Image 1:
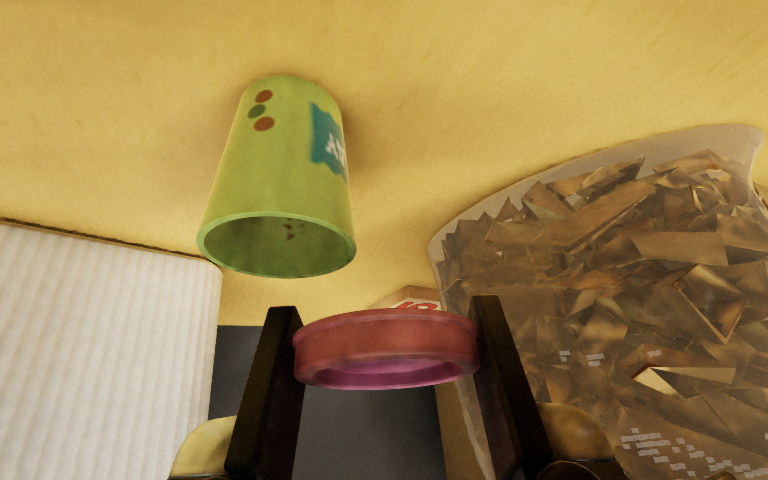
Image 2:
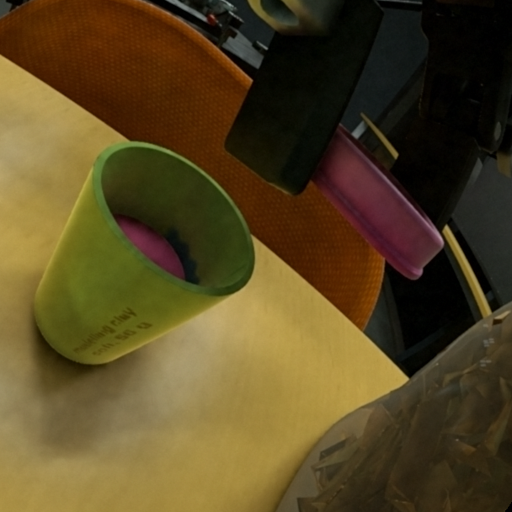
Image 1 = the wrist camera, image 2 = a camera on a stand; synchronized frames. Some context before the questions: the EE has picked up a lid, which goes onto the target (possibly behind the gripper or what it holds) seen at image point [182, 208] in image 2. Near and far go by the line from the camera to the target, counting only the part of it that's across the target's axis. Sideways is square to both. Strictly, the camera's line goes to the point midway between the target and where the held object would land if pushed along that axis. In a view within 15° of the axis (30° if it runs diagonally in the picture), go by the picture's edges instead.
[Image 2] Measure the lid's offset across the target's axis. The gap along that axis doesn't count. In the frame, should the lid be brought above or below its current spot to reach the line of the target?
Above
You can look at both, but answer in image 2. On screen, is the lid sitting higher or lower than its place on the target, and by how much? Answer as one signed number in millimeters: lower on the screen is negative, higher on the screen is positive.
-25 mm
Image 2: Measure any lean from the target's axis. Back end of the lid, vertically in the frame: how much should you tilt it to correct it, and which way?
4°, down
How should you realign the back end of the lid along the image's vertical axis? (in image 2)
Tilt it down
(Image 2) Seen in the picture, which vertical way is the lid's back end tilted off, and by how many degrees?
Up, 4°
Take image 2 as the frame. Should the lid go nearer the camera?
Yes
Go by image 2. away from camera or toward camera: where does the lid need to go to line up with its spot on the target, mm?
toward camera, 16 mm
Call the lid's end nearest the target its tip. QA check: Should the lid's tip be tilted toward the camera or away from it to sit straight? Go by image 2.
The tip should be tilted 3° away from the camera.
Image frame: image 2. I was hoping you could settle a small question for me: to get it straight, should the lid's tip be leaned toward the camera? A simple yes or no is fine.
No
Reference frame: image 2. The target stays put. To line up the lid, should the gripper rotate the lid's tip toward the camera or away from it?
Rotate the tip 3° away from the camera.
